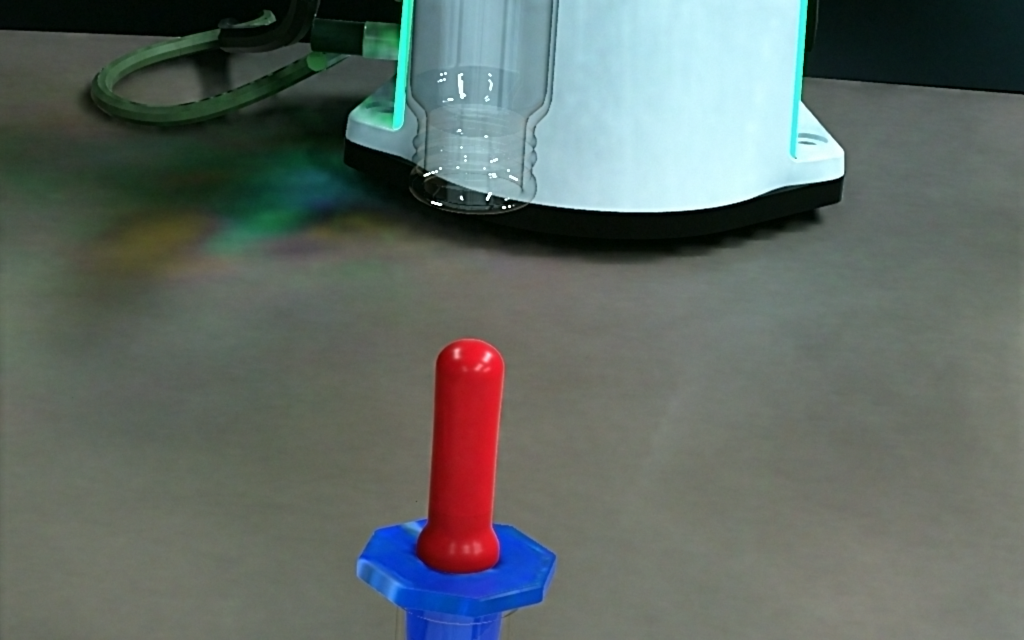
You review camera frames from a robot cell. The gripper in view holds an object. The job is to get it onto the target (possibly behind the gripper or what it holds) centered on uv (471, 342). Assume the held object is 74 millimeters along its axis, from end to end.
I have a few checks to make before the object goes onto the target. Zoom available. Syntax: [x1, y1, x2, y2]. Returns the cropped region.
[260, 0, 750, 490]
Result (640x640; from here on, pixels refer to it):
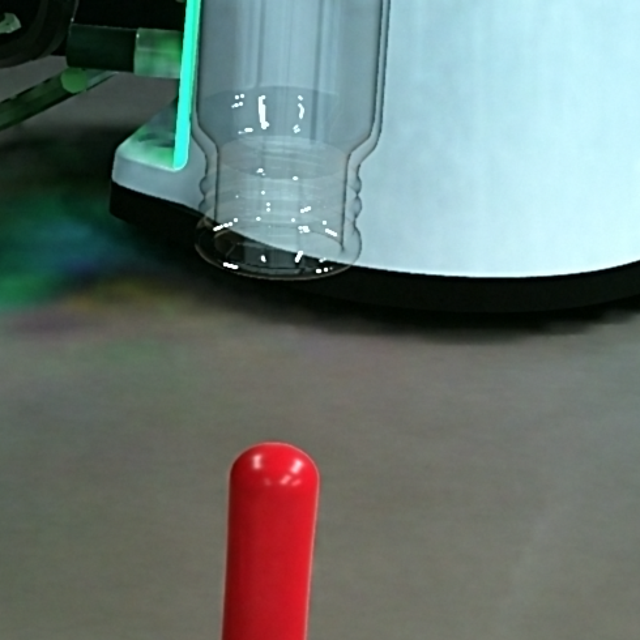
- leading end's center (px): x=277, y=251
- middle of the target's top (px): x=276, y=447
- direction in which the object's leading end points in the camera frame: [-0.06, 0.92, 0.39]
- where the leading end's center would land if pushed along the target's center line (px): x=265, y=439
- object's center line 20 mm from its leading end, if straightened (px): x=286, y=113

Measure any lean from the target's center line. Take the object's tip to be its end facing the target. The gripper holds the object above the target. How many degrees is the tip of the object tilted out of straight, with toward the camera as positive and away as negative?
-3°

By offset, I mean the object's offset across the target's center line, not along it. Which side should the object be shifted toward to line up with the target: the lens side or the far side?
the lens side

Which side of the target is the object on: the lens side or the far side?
the far side

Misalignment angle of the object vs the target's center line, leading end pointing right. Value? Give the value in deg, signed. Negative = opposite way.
0
